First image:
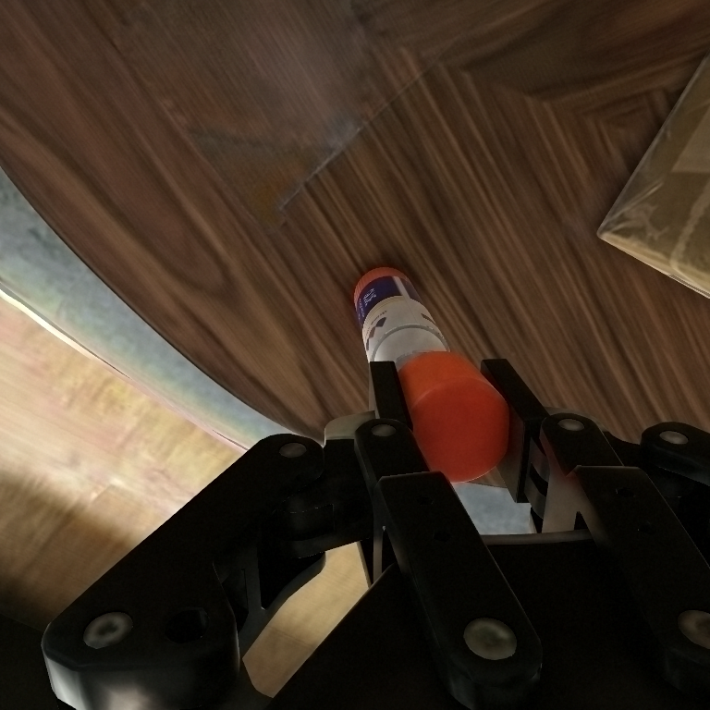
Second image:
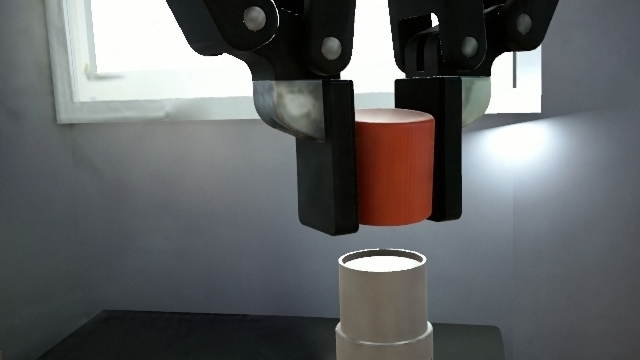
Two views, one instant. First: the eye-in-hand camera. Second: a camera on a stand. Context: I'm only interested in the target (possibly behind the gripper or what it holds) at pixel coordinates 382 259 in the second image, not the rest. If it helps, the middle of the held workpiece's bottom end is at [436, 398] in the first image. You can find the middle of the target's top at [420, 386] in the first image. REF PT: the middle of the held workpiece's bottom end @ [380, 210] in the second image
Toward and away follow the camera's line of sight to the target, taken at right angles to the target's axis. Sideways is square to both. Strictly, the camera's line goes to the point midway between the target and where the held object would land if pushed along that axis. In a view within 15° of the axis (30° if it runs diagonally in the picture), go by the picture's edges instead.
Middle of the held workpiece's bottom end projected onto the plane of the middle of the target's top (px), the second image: [381, 262]
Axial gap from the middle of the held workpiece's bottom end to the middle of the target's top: 14.2 mm
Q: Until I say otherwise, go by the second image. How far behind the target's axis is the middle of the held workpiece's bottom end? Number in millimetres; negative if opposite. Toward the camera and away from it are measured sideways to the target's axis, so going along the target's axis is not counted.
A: -3.6
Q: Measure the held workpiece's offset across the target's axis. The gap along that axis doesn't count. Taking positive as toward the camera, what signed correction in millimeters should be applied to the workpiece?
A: -3.6 mm
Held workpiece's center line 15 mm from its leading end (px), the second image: [381, 155]
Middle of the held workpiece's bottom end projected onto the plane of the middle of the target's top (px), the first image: [427, 377]
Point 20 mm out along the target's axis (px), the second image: [380, 186]
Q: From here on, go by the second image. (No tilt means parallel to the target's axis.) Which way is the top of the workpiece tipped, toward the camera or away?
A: toward
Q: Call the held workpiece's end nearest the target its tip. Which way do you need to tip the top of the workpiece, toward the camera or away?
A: away
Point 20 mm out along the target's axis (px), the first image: [433, 417]
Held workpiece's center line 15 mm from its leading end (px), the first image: [448, 417]
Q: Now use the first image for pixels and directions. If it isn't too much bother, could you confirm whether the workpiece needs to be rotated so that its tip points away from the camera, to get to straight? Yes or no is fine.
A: No
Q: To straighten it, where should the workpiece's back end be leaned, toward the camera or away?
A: It should be leaned away from the camera.
